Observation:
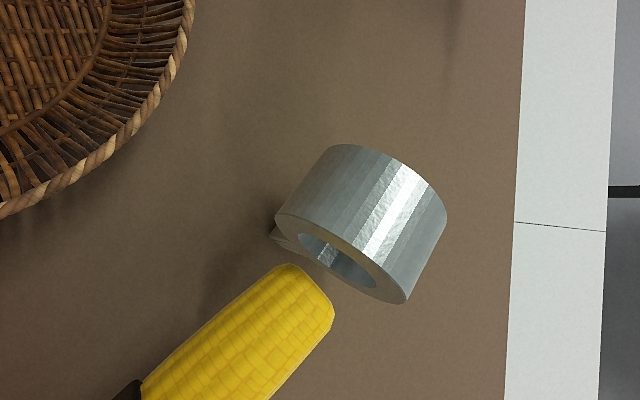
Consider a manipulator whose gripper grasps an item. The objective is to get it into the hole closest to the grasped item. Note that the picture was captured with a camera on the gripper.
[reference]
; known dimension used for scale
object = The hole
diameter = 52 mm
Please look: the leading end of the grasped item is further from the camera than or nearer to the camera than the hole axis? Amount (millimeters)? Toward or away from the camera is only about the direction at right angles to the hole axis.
Can't tell exactly from this view: somewhere between 2.0 mm nearer and 9.0 mm further. I'd look again from closer, or from another side.
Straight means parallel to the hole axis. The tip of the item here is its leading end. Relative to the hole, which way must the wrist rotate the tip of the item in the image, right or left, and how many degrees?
Left, 13.4 degrees
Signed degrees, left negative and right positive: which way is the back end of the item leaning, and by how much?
-13.4°
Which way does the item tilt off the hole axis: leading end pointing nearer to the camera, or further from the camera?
Nearer
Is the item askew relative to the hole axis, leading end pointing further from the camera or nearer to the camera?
Nearer
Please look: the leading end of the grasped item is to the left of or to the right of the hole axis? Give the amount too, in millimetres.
Left, 2.4 mm
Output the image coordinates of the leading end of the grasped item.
x=315, y=284
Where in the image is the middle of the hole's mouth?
x=335, y=261
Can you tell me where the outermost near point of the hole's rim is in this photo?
x=342, y=251
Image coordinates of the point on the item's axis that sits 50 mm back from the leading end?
x=244, y=352
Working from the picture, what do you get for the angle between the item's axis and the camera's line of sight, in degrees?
86.1 deg
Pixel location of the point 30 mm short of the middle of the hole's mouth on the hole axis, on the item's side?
x=305, y=308
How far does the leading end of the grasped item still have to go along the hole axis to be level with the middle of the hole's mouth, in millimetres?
16.4 mm
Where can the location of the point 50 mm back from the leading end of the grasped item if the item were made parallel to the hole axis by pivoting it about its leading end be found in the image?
x=260, y=369
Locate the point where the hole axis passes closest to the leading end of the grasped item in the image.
x=319, y=286
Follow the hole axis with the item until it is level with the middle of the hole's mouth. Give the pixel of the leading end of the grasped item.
x=330, y=260
